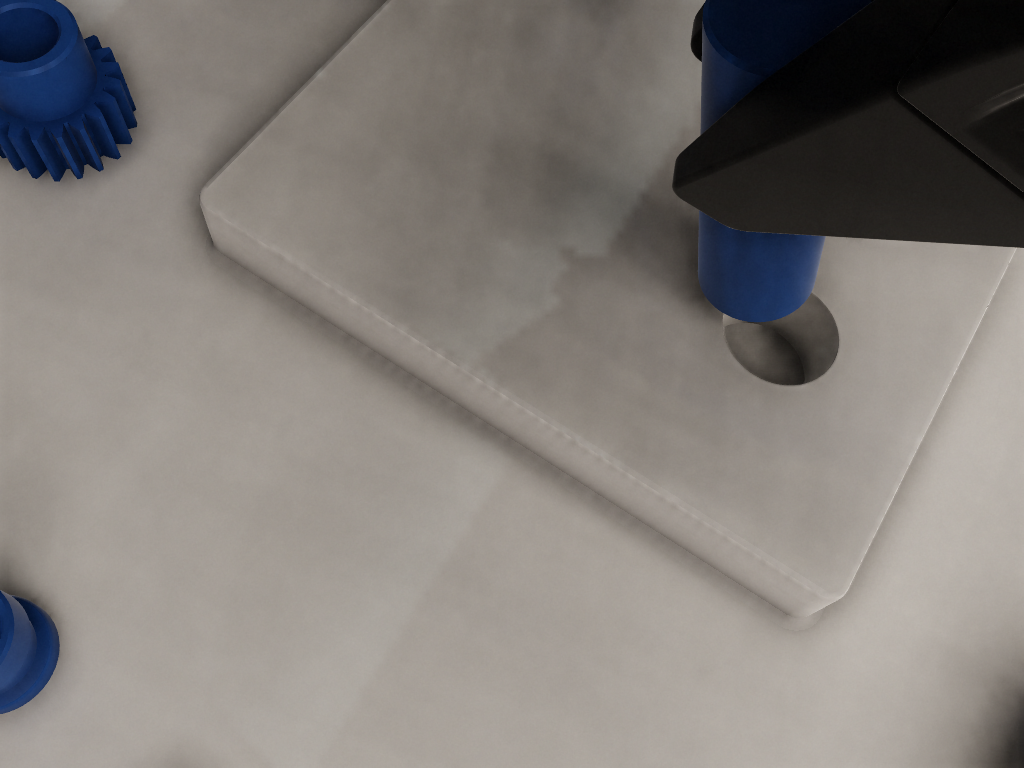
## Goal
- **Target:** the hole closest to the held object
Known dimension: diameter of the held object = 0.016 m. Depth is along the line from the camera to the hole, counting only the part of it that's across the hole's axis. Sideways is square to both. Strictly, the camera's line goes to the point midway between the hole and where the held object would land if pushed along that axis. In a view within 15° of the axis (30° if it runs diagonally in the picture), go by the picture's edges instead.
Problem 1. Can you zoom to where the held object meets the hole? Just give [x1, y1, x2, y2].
[414, 0, 1024, 610]
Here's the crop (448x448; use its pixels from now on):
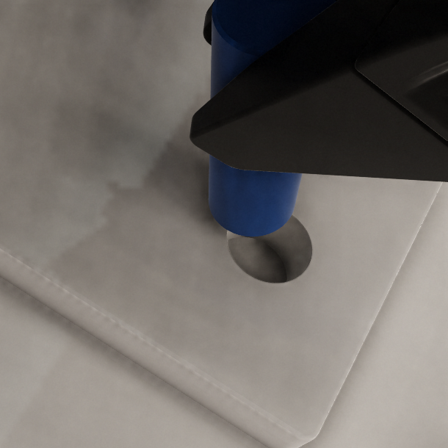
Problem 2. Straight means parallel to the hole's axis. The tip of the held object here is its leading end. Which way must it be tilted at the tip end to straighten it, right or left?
left
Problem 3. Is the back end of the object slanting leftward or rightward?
It slants leftward.
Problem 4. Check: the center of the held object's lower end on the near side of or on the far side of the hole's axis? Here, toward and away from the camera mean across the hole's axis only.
Far side
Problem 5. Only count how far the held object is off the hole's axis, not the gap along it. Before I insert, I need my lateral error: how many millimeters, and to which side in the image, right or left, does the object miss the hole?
7.4 mm, left
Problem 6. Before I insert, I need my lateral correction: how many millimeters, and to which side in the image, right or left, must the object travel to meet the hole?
7.4 mm, right
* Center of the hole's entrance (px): (269, 242)
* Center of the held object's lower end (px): (251, 200)
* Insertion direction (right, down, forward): [-0.09, 0.41, 0.91]
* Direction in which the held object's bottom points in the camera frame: [0.16, 0.41, 0.90]
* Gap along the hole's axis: 6.3 mm
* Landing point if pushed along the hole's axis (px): (241, 216)
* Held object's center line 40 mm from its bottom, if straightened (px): (341, 54)
